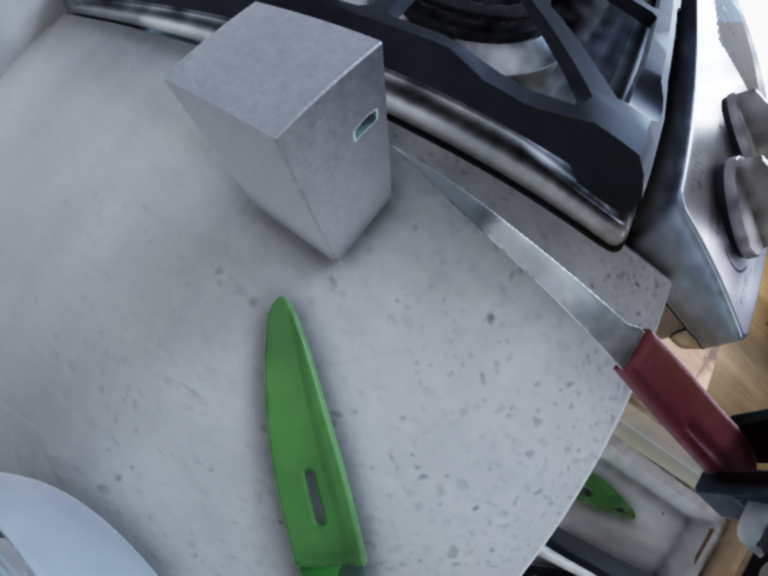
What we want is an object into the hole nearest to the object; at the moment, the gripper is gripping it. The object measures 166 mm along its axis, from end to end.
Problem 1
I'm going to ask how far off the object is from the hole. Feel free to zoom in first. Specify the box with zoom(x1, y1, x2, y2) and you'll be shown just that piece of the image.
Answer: zoom(290, 50, 490, 250)
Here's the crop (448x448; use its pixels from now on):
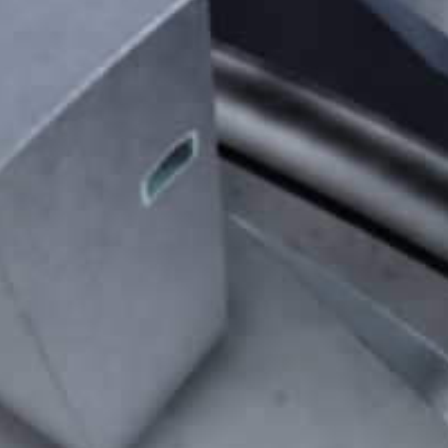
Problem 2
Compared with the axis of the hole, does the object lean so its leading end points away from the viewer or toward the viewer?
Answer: toward
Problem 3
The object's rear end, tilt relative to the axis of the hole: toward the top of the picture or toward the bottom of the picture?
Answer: down
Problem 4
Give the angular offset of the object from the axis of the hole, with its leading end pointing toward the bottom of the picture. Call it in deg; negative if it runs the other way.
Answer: -6
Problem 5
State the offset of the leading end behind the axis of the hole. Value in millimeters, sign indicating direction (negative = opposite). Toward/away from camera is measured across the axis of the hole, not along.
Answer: -7.4
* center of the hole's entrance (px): (169, 165)
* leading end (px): (226, 214)
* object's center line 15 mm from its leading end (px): (338, 296)
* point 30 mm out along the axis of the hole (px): (386, 289)
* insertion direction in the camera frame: [-0.80, -0.57, 0.19]
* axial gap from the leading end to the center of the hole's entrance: 12.4 mm
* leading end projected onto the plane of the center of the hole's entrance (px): (136, 165)
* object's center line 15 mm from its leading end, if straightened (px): (345, 283)
